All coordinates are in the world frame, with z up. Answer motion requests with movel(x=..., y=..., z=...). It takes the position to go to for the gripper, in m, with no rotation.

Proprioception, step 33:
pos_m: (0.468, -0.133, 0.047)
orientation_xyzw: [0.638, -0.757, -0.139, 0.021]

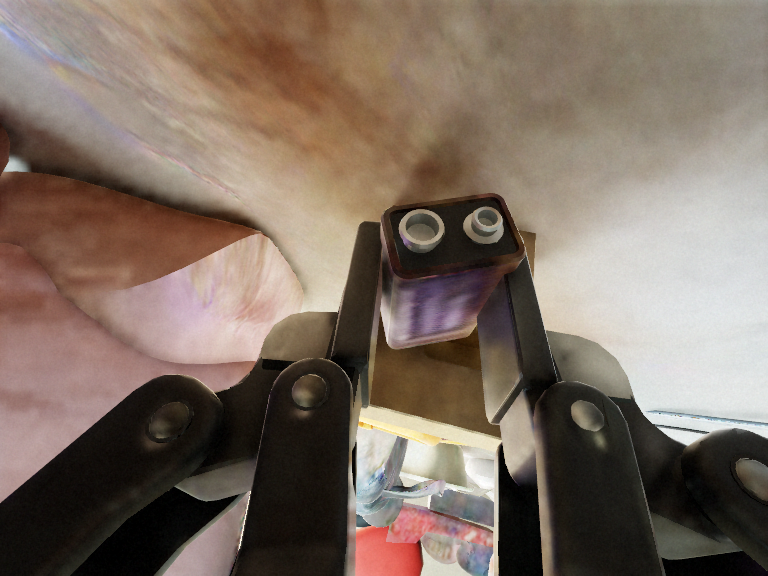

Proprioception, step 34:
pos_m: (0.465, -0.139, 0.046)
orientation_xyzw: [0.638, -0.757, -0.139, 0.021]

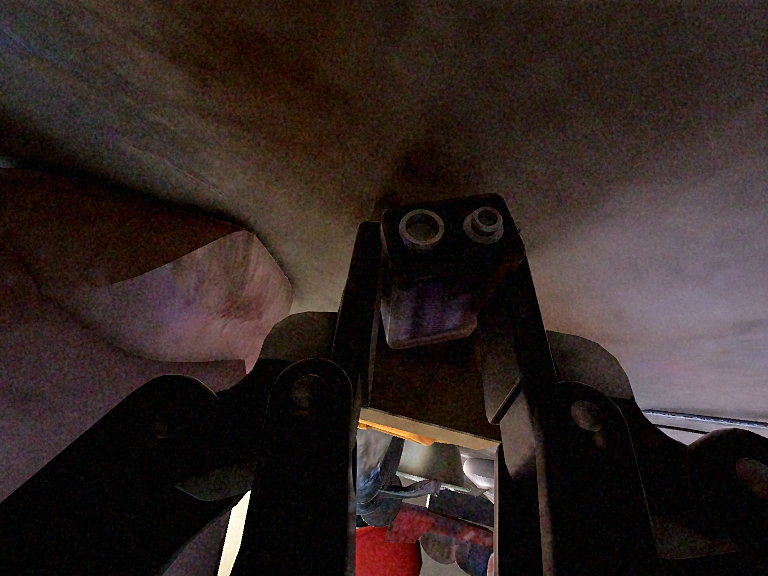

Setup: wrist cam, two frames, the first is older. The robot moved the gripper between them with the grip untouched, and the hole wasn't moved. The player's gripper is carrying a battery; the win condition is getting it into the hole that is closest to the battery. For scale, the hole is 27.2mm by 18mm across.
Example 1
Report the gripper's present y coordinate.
-0.139 m
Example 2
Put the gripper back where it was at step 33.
movel(x=0.468, y=-0.133, z=0.047)
